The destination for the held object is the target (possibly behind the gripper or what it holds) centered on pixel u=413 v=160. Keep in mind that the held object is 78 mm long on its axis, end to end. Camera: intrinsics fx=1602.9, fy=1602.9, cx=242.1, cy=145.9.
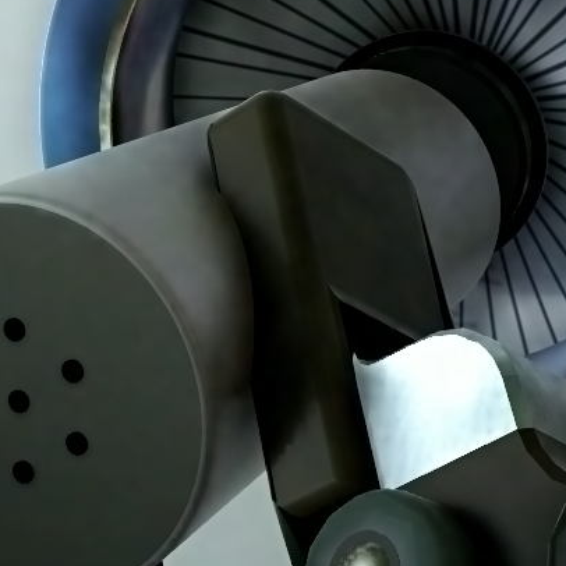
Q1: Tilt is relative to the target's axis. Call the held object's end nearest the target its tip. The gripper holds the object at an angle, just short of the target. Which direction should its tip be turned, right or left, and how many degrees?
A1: Left, 6 degrees
